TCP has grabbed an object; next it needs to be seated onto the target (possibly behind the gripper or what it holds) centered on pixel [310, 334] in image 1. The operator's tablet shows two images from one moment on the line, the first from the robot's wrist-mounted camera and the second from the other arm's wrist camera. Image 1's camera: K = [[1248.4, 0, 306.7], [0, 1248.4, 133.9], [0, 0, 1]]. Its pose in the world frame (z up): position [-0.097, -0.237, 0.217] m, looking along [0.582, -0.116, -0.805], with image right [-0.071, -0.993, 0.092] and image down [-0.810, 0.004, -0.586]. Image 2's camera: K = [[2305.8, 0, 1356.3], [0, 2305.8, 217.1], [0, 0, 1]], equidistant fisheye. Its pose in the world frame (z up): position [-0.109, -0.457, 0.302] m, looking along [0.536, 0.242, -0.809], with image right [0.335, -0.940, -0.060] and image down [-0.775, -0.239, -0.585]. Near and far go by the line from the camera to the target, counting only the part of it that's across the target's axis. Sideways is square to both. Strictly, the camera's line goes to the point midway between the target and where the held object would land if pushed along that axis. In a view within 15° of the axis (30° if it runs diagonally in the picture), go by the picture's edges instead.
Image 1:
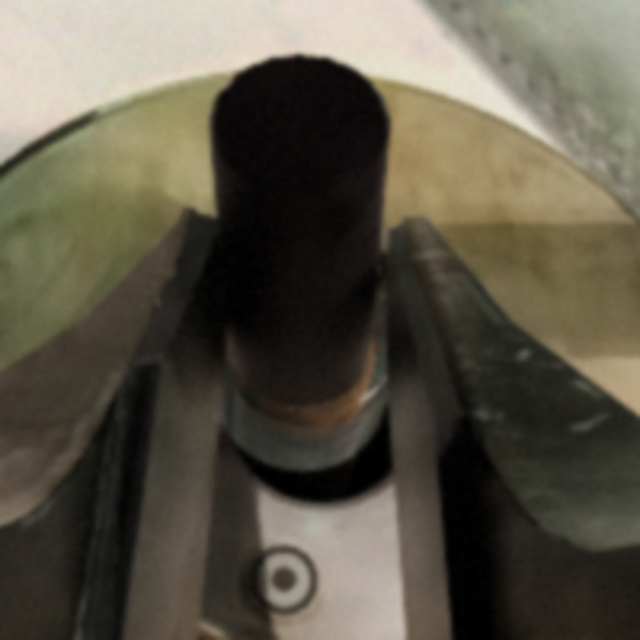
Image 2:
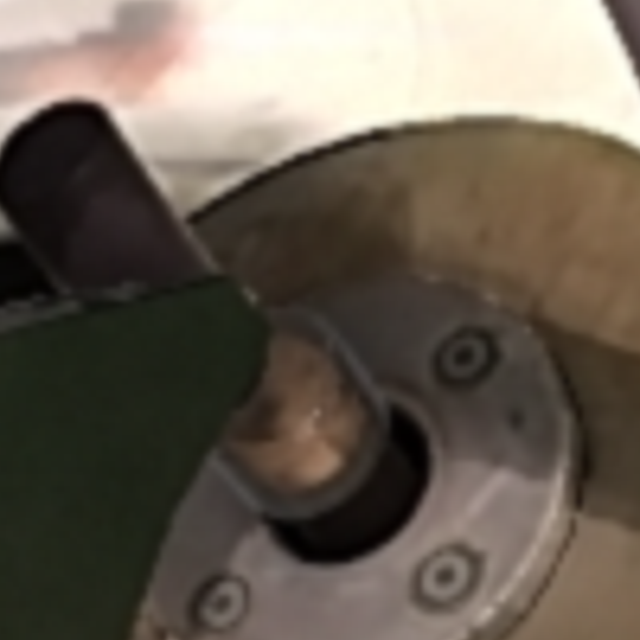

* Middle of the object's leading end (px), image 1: (299, 344)
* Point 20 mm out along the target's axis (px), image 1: (326, 256)
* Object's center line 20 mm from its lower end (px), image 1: (299, 256)
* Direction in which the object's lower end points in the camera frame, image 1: [0.00, 0.63, 0.78]
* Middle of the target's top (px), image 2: (259, 378)
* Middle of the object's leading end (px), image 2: (213, 377)
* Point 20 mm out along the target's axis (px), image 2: (193, 294)
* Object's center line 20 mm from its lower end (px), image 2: (141, 281)
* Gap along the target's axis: 5.5 mm
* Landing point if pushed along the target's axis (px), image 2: (231, 399)
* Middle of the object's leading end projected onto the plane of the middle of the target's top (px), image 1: (296, 363)
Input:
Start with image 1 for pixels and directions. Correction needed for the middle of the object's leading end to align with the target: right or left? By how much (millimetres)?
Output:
1.1 mm right
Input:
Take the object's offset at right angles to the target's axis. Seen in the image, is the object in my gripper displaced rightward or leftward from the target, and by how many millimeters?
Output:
Leftward, 1.1 mm
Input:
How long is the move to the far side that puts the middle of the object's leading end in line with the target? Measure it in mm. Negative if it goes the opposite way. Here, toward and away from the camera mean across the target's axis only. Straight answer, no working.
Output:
4.6
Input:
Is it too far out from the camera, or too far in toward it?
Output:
Too far in toward the camera, 4.6 mm.
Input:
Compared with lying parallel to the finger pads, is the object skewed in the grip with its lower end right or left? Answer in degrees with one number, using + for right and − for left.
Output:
0
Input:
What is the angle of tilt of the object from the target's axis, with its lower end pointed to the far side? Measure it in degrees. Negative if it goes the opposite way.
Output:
-2
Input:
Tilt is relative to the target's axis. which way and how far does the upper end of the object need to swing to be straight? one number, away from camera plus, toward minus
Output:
-2°
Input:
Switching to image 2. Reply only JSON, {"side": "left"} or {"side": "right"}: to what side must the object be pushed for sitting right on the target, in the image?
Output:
{"side": "right"}
